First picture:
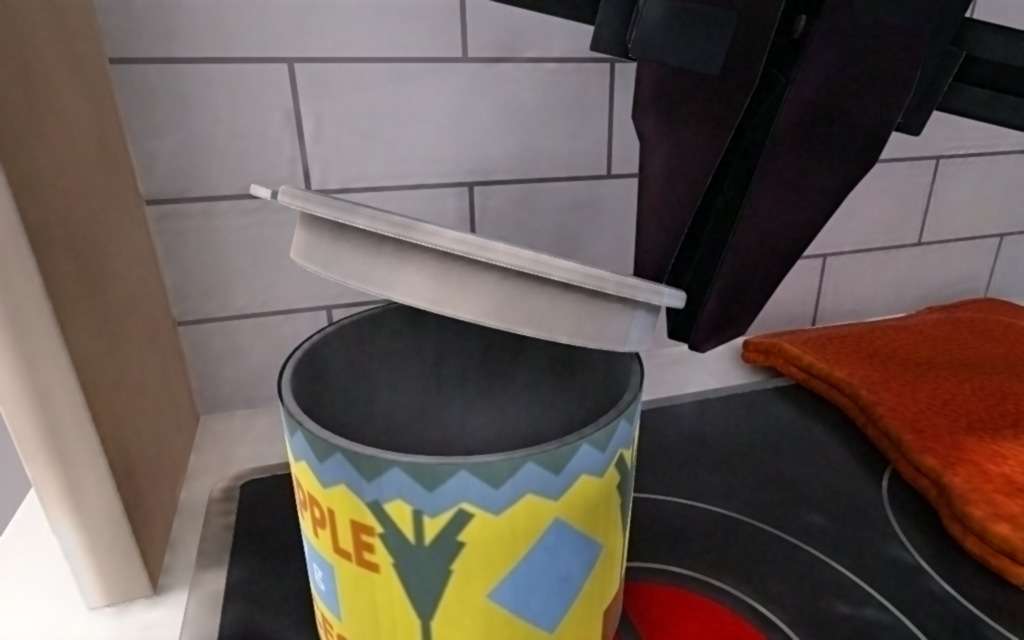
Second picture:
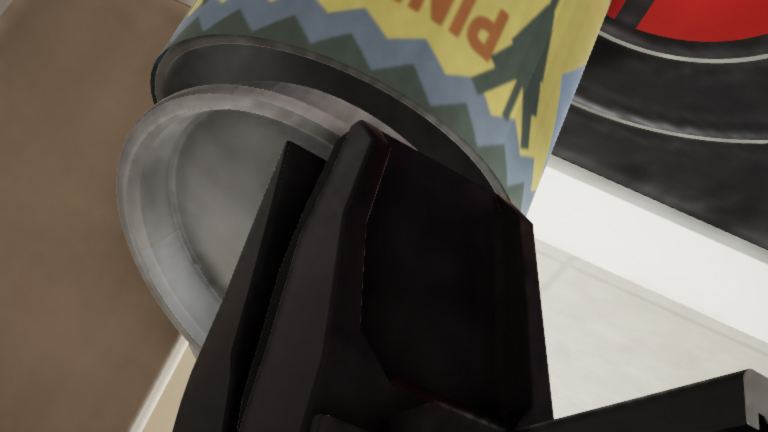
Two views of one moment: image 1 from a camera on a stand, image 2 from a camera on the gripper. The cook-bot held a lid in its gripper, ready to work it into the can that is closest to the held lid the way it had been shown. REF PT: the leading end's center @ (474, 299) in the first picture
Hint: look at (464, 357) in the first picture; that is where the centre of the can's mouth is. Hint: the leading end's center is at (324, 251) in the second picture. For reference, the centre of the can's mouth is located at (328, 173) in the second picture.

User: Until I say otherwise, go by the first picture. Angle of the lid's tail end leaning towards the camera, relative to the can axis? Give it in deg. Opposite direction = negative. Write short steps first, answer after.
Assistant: If it were straight, the lid would be seen about 69° from end-on
It's seen about 85° from end-on
Its tail end leans 85 - 69 = 16° farther from the camera, so its leading end points closer to the camera
So: -16
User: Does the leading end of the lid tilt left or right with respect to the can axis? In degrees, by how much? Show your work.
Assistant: Leading end at (474, 299)
10 mm back along its center line: (489, 239)
If it were straight, that would be at (472, 240)
The difference has a component of 17.2 px right
At about 6.28 px/mm, that's 17.2 / 6.28 = 2.7 mm
Its tail end leans asin(2.7 / 10) = 16° that way, so its leading end points left
So: left, 16°
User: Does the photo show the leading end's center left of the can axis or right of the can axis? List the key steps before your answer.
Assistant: Leading end at (474, 299), can at (464, 357)
Gap along the axis ≈ 12.8 mm
Pushed straight in, it lands at (475, 369)
Its miss has a component of 11.1 px right
Scale that way ≈ 5.73 px/mm
Offset = 11.1 / 5.73 = 1.9 mm
So: right
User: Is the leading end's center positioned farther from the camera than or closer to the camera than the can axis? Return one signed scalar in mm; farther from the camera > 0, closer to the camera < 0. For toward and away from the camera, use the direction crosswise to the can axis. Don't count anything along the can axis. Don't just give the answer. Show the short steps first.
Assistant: The first picture: leading end at (474, 299), can at (464, 357)
The second picture: leading end at (324, 251), can at (328, 173)
Let g be the gap along the axis, d the offset away from the first picture's camera, and s the offset to the right in the first picture
s ≈ 1.9 mm
In the first picture it looks 9.3 mm out along the axis: 0.89 g + 0.45 d = 9.3
In the second picture it looks 4.9 mm across the axis (right is positive): -1.0 d + 0.1 s = 4.9
Solving: g = 12.8 mm, d = -4.7 mm
So: -4.7
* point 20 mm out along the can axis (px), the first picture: (460, 249)
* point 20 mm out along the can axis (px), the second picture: (273, 279)
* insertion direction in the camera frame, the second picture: [0.39, -0.82, 0.42]
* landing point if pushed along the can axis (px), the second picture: (358, 183)
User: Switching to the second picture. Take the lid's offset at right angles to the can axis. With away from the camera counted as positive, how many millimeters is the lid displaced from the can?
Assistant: -1.4 mm
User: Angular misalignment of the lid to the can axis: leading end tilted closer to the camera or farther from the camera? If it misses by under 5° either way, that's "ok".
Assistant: farther
